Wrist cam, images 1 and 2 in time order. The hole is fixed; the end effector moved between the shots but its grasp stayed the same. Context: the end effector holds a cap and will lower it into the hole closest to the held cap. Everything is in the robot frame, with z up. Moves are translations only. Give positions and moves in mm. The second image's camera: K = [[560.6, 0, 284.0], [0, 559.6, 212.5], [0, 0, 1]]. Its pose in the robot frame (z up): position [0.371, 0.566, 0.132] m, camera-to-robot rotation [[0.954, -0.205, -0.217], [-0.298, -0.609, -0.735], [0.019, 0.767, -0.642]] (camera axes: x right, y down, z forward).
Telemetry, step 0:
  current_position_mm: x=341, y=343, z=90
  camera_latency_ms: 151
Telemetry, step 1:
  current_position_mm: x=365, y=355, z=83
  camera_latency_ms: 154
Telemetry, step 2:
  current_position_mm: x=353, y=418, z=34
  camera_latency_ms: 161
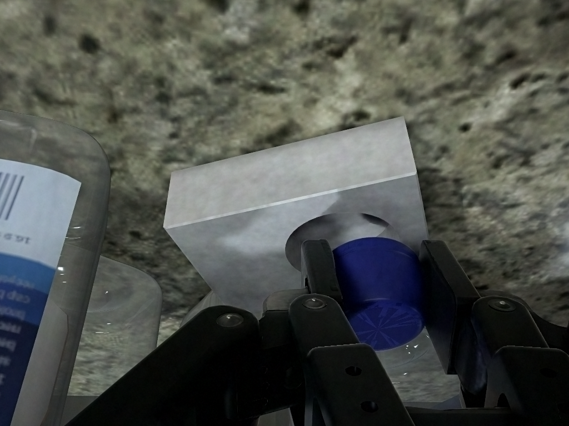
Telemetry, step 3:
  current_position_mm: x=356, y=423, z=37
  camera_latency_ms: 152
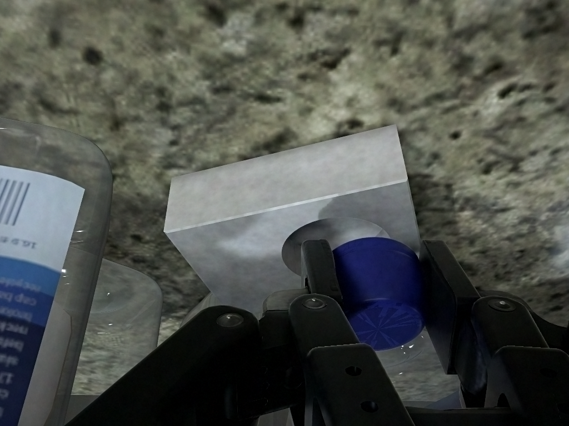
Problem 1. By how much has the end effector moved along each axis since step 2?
x=3, y=5, z=3
